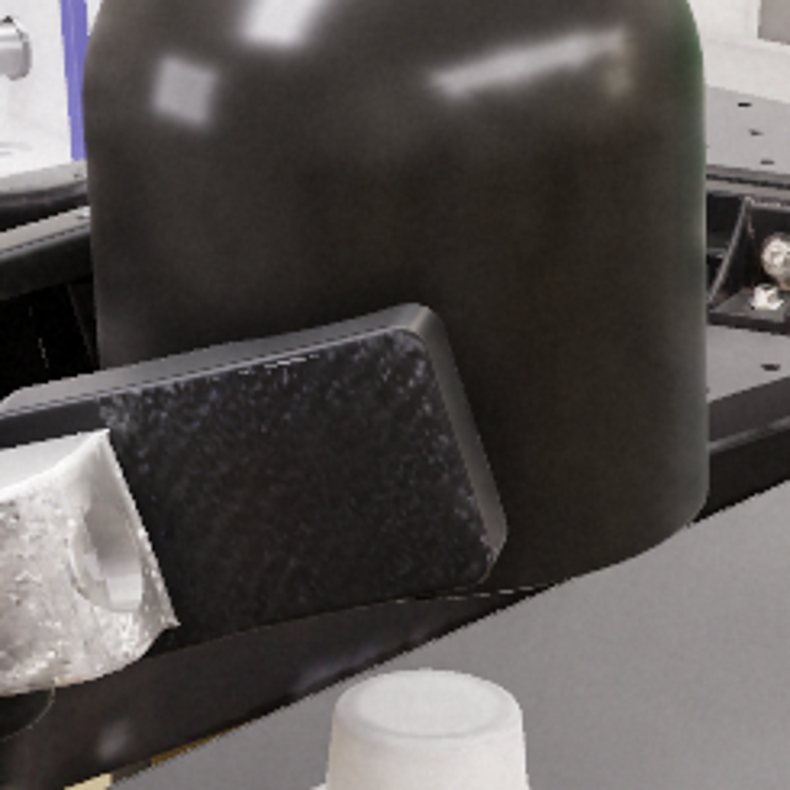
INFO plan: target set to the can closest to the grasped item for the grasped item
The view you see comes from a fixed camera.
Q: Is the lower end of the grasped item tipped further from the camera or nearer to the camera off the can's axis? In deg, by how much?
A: nearer, 1°
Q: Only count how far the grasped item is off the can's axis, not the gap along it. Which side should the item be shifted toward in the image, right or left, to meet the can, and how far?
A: Right, 2.1 mm
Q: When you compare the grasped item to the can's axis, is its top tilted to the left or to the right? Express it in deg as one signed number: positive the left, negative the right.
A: 3
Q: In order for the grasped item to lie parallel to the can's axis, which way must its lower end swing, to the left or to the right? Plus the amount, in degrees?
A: left, 3°
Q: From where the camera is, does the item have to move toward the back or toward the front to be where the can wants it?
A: front
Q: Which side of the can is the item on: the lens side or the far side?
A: the far side
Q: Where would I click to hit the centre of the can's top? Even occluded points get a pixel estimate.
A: (428, 703)
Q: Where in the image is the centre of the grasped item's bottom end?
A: (407, 490)
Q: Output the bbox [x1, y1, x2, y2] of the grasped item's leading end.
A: [109, 396, 705, 601]
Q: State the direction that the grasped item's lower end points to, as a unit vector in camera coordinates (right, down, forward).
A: [0.04, 0.90, 0.44]
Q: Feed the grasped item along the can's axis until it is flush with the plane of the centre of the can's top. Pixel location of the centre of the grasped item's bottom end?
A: (405, 671)
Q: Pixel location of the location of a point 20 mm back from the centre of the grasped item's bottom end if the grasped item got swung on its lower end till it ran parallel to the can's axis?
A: (411, 270)
